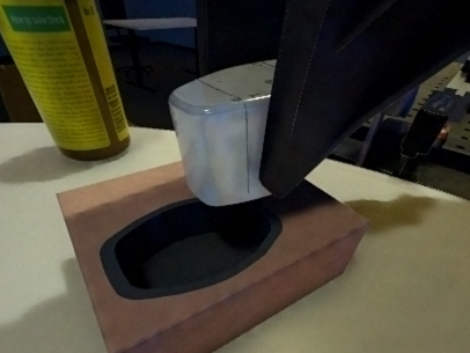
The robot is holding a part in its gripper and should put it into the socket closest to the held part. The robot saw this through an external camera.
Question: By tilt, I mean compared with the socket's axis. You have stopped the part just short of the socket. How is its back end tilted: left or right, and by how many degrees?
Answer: Left, 5°
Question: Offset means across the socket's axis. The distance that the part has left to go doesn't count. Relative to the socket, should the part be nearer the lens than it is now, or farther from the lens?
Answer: Nearer
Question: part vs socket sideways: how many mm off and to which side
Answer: 18 mm, right
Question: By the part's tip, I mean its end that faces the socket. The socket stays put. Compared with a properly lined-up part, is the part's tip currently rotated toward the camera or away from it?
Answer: The tip is rotated 2° away from the camera.
